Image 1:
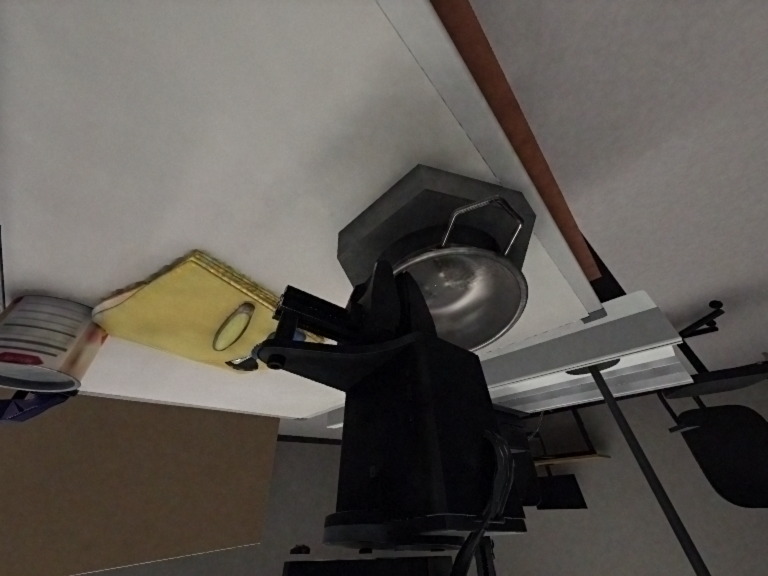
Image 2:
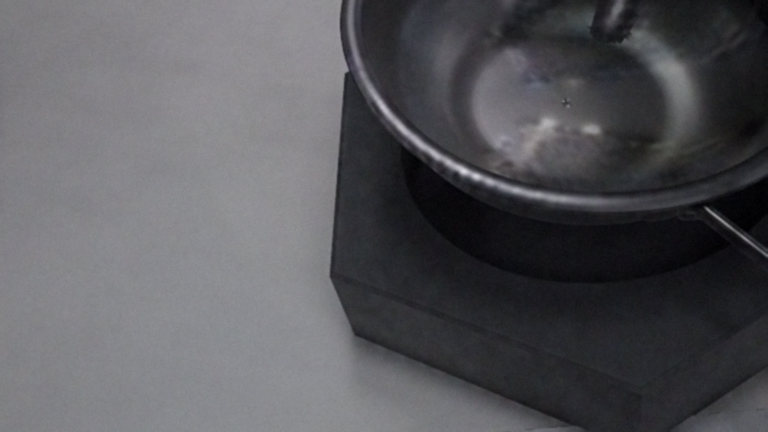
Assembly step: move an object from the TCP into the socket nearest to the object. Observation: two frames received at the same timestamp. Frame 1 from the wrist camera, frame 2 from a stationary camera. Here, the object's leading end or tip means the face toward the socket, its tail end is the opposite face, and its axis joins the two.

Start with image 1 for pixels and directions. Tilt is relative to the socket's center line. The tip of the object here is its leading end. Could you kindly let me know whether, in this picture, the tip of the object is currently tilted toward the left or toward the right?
The tip is tilted toward the left.
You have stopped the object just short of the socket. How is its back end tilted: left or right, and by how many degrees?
Right, 3°
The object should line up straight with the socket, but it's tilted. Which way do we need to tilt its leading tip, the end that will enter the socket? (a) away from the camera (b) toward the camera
b
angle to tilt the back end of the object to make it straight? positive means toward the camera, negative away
-10°
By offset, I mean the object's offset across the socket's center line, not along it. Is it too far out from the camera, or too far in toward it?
Too far out from the camera, 5 mm.
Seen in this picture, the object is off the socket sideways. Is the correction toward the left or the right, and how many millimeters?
Toward the right, 2 mm
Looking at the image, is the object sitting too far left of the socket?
Yes
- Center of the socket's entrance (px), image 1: (435, 274)
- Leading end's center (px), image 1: (435, 284)
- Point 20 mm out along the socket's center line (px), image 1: (441, 297)
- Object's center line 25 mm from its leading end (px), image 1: (443, 310)
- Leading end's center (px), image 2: (567, 104)
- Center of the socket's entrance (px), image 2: (586, 128)
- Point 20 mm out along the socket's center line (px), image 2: (584, 60)
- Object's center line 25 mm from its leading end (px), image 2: (581, 23)
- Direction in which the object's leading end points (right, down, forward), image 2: [0.06, 0.56, 0.83]
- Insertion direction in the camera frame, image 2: [0.20, 0.64, 0.74]
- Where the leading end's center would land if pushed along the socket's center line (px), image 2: (567, 119)
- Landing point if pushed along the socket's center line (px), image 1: (434, 278)
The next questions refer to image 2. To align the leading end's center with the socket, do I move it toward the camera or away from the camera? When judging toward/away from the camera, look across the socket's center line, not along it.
Toward
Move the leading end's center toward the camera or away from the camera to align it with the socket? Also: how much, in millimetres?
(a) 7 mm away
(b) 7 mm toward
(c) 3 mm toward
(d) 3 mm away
c
